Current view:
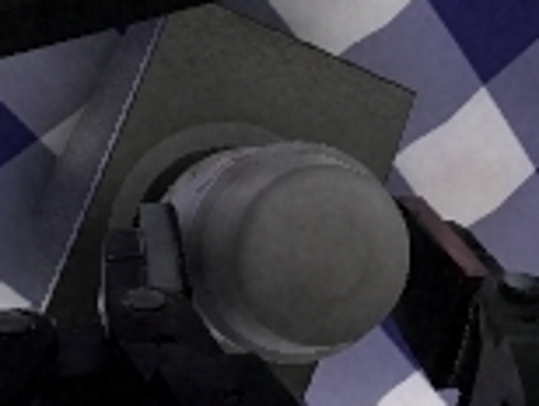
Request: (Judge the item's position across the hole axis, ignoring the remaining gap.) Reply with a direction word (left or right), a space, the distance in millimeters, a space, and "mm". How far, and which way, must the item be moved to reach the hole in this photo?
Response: left 2.1 mm

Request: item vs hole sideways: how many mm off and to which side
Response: 2.1 mm, right

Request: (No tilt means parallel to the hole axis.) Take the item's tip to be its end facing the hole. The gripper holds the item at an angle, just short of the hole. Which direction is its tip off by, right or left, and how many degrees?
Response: Right, 5 degrees

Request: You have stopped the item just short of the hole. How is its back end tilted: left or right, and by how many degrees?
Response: Left, 5°

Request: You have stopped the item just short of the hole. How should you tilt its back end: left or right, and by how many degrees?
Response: Right, 5°
